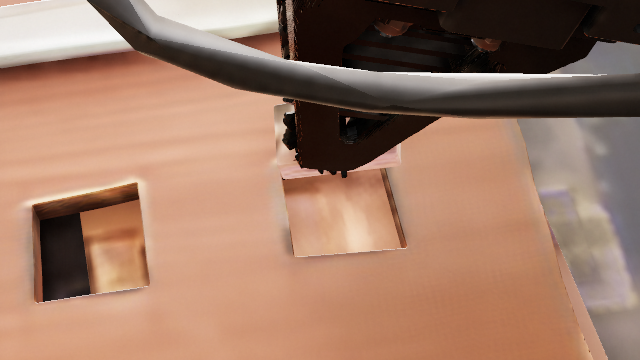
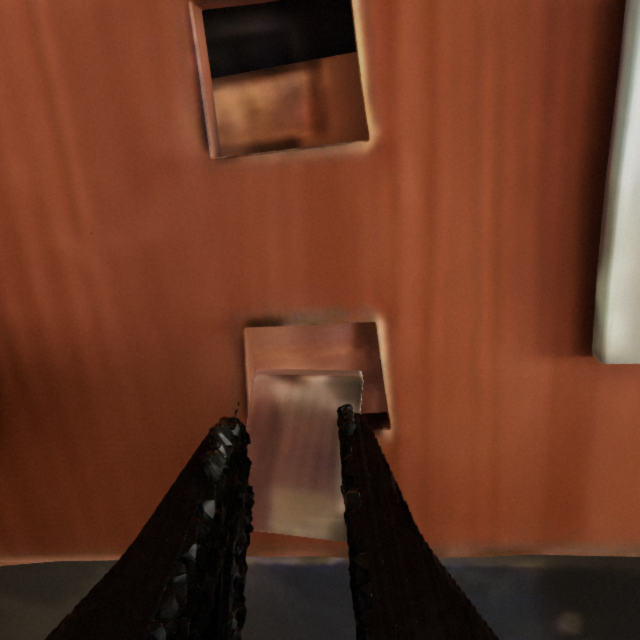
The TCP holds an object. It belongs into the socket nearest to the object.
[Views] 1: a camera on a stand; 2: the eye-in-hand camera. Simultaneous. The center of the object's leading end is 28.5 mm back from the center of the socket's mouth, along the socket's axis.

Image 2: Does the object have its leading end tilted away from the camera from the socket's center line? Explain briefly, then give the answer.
Leading end at (300, 445)
10 mm back along its center line: (296, 464)
If it were straight, that would be at (294, 474)
The difference has a component of 9.7 px towards the camera
At about 4.52 px/mm, that's 9.7 / 4.52 = 2.1 mm
Its rear end leans asin(2.1 / 10) = 12° that way, so its leading end points away from the camera
Answer: Yes
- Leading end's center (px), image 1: (339, 142)
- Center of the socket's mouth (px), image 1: (338, 202)
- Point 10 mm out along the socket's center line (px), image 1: (338, 181)
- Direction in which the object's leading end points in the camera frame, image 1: [0.24, 0.57, 0.78]
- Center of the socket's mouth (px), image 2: (312, 380)
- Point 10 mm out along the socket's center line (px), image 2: (309, 399)
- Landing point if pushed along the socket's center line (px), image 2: (312, 382)
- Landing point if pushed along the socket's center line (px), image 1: (341, 202)

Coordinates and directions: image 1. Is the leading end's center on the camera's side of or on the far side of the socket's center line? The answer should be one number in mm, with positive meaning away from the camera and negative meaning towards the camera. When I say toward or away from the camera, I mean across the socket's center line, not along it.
-0.1
